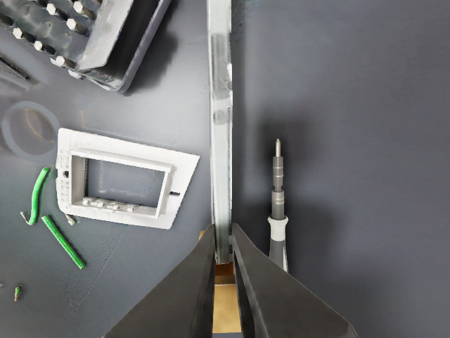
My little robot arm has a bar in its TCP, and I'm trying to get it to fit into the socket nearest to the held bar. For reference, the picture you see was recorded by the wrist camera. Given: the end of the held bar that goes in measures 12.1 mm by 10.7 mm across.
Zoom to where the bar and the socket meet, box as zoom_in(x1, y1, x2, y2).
zoom_in(160, 190, 270, 300)
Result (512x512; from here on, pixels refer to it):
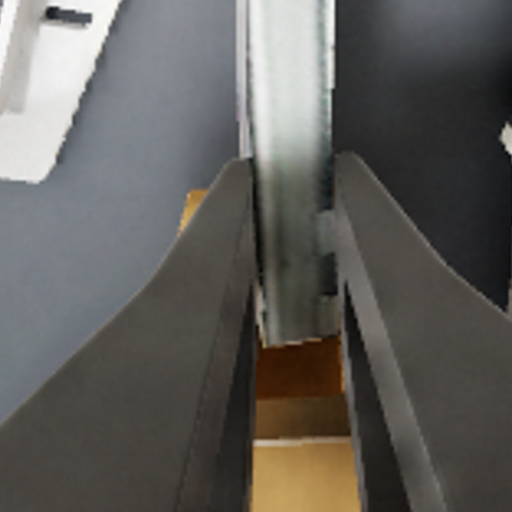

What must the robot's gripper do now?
Twist the bar 11.8° clockwise, as seen from its tail end. Move the bar 4.3 mm closer to the camera. Then guide it straight in.

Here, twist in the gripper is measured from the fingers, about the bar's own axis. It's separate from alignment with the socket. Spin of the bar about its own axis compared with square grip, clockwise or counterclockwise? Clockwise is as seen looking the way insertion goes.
counterclockwise

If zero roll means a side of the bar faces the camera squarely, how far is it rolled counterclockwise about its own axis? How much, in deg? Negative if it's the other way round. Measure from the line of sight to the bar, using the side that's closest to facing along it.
+10.1

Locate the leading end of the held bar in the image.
[293, 317]

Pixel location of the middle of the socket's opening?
[294, 358]

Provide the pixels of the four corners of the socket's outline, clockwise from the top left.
[250, 324], [339, 321], [343, 396], [244, 400]

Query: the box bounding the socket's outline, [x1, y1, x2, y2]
[244, 321, 343, 400]

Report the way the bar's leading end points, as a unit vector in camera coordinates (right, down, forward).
[0.02, 0.98, 0.20]

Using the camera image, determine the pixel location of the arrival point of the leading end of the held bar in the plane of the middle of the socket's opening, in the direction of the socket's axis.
[293, 336]
